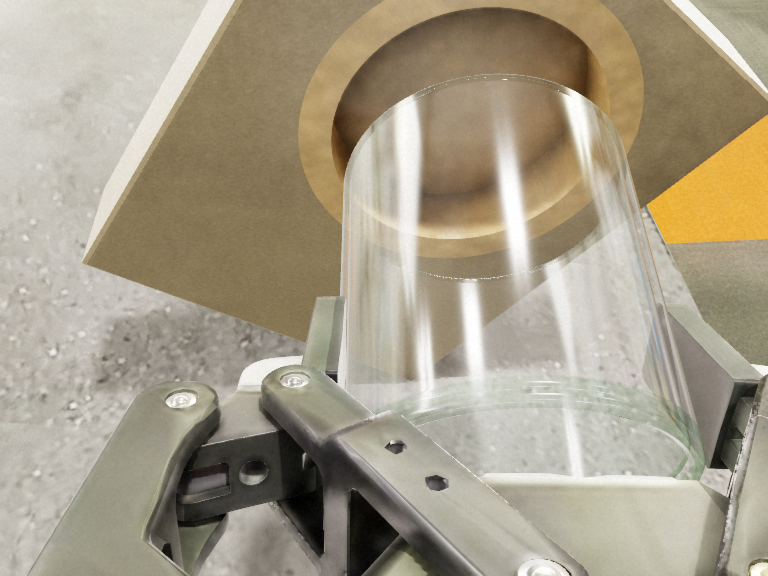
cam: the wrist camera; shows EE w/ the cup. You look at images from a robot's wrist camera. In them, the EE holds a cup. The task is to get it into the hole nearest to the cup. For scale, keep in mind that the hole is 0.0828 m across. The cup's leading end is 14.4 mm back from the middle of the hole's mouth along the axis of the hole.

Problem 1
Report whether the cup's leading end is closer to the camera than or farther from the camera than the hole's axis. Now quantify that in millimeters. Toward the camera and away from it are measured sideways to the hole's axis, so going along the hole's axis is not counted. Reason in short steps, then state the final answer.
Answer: Leading end at (481, 191), hole at (470, 141)
Gap along the axis ≈ 14.4 mm
Pushed straight in, it lands at (473, 160)
Its miss has a component of 19.6 px farther from the camera
Scale that way ≈ 2.57 px/mm
Offset = 19.6 / 2.57 = 7.6 mm
Answer: Farther, 7.6 mm

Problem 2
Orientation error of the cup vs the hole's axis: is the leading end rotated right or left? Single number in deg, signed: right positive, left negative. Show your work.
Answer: Leading end at (481, 191)
50 mm back along its center line: (497, 331)
If it were straight, that would be at (515, 327)
The difference has a component of 18.9 px left
At about 4.11 px/mm, that's 18.9 / 4.11 = 4.6 mm
Its tail end leans asin(4.6 / 50) = 5° that way, so its leading end points right
Answer: 5
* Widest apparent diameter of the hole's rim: 285 px
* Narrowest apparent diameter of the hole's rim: 223 px
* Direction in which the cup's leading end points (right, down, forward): [0.02, -0.78, 0.62]
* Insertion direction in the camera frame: [-0.07, -0.76, 0.65]
